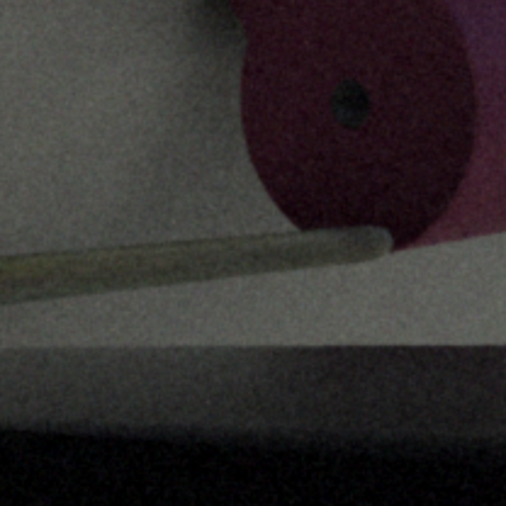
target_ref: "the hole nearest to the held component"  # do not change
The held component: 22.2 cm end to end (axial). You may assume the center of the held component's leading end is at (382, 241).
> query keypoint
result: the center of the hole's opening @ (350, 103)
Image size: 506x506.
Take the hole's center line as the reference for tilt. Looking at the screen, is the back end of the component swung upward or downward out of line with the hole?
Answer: upward

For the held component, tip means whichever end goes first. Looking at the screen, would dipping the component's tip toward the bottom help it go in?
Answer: No

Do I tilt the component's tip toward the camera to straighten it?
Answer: Yes.

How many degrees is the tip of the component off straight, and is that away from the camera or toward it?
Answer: 5°, away from the camera

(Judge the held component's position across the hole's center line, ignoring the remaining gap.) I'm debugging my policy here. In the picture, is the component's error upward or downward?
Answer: Downward

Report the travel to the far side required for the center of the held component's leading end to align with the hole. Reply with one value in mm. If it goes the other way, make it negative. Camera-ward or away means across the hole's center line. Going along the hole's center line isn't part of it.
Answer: 2.7

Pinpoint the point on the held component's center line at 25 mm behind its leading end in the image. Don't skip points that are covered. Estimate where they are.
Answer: (272, 252)

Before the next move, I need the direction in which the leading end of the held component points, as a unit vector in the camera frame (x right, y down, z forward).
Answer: [0.67, 0.09, 0.74]

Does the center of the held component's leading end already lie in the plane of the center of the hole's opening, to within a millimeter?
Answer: Yes

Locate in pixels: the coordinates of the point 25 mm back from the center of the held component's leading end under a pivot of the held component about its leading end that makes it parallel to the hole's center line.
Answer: (260, 262)

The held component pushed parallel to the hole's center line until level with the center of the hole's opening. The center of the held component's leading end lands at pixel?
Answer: (386, 241)
